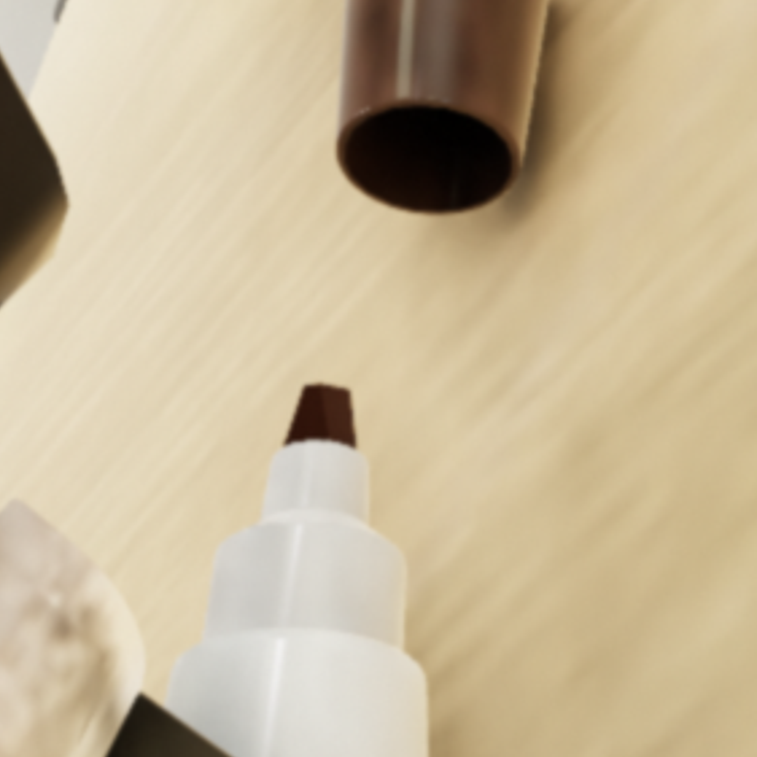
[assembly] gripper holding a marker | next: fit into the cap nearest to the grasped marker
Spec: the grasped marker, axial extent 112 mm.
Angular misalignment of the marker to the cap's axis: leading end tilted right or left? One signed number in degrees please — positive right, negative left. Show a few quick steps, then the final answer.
Leading end at (331, 378)
20 mm back along its center line: (304, 666)
If it were straight, that would be at (290, 662)
The difference has a component of 14.8 px right
At about 16.07 px/mm, that's 14.8 / 16.07 = 0.9 mm
Its tail end leans asin(0.9 / 20) = 3° that way, so its leading end points left
Answer: -3
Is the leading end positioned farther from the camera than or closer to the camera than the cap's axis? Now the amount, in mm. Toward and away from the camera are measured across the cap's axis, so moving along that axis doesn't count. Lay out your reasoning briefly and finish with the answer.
Leading end at (331, 378), cap at (428, 160)
Gap along the axis ≈ 22.5 mm
Pushed straight in, it lands at (367, 134)
Its miss has a component of 19.0 px closer to the camera
Scale that way ≈ 7.66 px/mm
Offset = 19.0 / 7.66 = 2.5 mm
Answer: 2.5 mm closer
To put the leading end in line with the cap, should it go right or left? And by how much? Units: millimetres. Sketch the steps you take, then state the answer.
Leading end at (331, 378), cap at (428, 160)
Gap along the axis ≈ 22.5 mm
Pushed straight in, it lands at (367, 134)
Its miss has a component of 63.5 px left
Scale that way ≈ 12.29 px/mm
Offset = 63.5 / 12.29 = 5.2 mm
Answer: 5.2 mm right
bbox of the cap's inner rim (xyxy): [344, 105, 512, 211]
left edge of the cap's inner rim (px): (343, 150)
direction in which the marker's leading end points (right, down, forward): [0.00, -0.74, 0.67]
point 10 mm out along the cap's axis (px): (417, 261)
